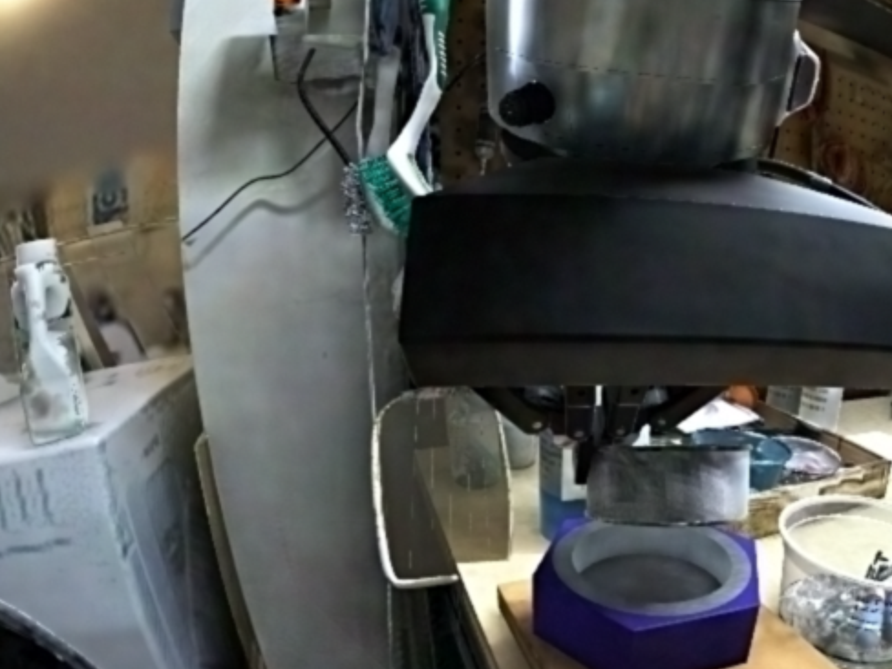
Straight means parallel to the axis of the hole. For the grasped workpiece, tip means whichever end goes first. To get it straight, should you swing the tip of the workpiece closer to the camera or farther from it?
farther
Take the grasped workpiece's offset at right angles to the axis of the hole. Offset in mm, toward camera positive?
3.0 mm
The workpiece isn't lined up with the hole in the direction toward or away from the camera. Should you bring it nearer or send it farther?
Farther
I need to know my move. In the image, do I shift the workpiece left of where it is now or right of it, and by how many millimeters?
Left of it, 5.3 mm
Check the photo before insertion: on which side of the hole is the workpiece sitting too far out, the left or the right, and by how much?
The right, 5.3 mm
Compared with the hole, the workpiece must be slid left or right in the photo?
Left
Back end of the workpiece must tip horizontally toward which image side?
Right
